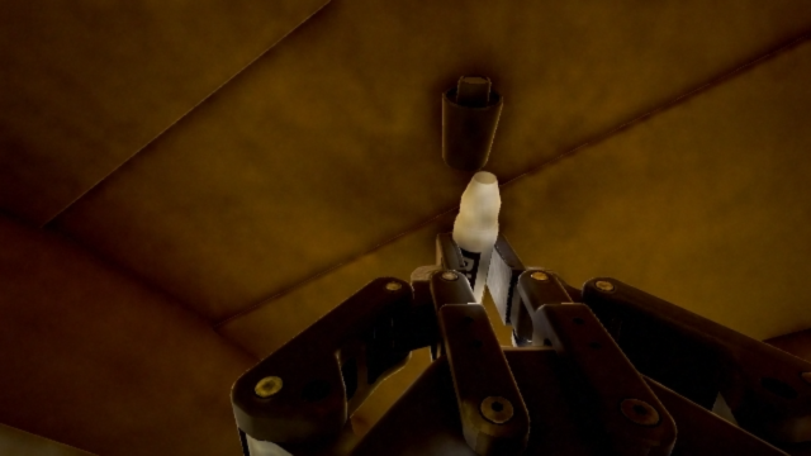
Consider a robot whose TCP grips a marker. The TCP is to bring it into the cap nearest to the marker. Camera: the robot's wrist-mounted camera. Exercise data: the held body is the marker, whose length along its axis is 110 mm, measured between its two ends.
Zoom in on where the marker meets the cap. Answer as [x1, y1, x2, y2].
[420, 120, 570, 270]
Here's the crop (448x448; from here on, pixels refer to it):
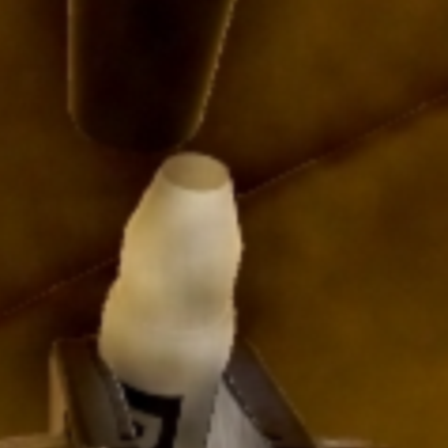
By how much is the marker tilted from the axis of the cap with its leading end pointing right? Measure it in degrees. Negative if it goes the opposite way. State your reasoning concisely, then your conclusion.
Leading end at [195, 172]
30 mm back along its center line: [161, 358]
If it were straight, that would be at [162, 360]
The difference has a component of 1.4 px left
At about 7.51 px/mm, that's 1.4 / 7.51 = 0.2 mm
Its tail end leans asin(0.2 / 30) = 0° that way
Final answer: 0
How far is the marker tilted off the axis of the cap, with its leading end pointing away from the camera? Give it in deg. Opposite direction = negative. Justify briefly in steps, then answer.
Leading end at [195, 172]
30 mm back along its center line: [161, 358]
If it were straight, that would be at [162, 360]
The difference has a component of 1.2 px farther from the camera
At about 4.96 px/mm, that's 1.2 / 4.96 = 0.2 mm
Its tail end leans asin(0.2 / 30) = 0° that way
Final answer: 0
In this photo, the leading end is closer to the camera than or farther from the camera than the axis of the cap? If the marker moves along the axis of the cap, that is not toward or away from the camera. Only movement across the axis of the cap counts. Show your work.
Leading end at [195, 172], cap at [134, 116]
Gap along the axis ≈ 5.3 mm
Pushed straight in, it lands at [201, 133]
Its miss has a component of 8.7 px closer to the camera
Scale that way ≈ 4.49 px/mm
Offset = 8.7 / 4.49 = 1.9 mm
Final answer: Closer
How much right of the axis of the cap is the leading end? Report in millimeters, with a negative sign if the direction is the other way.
7.9
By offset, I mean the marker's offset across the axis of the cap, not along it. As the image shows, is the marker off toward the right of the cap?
Yes
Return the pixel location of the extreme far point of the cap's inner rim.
[140, 85]
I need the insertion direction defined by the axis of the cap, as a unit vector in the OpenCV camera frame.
[0.01, -0.76, -0.65]
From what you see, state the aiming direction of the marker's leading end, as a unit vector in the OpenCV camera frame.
[0.02, -0.75, -0.66]
